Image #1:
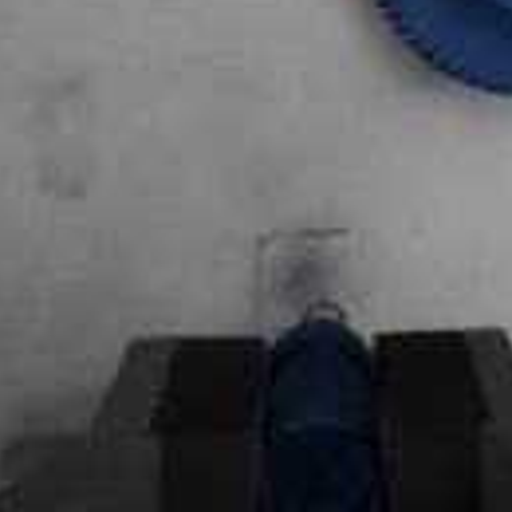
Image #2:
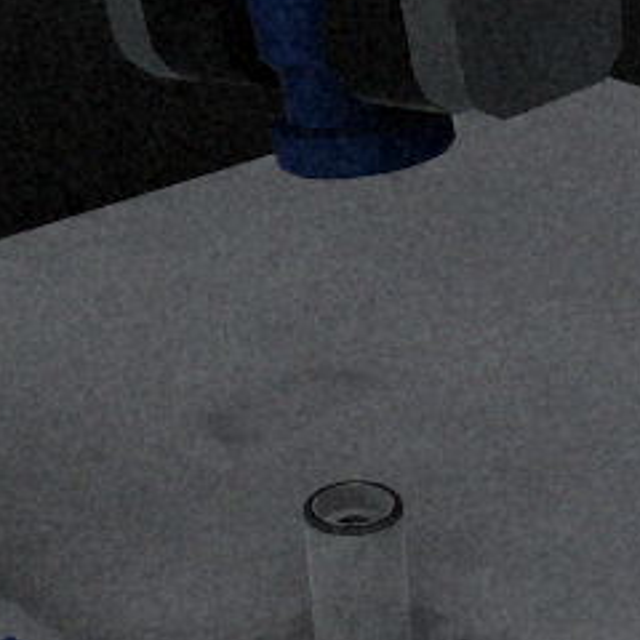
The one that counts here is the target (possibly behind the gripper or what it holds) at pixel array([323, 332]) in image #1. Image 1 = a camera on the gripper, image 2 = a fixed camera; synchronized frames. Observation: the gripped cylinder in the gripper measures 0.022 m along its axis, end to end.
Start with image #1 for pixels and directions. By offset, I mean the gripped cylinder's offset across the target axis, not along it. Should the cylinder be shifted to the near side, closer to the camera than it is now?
No
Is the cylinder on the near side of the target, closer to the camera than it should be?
Yes
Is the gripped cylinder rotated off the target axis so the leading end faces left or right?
Right
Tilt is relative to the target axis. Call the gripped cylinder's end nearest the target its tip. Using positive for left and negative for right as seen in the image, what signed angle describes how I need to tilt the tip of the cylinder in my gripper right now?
10°
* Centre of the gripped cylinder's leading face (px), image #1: (318, 379)
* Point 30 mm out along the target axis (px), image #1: (372, 469)
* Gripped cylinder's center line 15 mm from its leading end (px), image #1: (319, 480)
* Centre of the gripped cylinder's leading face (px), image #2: (368, 154)
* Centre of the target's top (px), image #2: (353, 504)
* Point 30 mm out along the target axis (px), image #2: (331, 169)
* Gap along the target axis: 27.2 mm
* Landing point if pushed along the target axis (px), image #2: (384, 442)
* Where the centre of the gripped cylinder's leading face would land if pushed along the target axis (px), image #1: (287, 276)
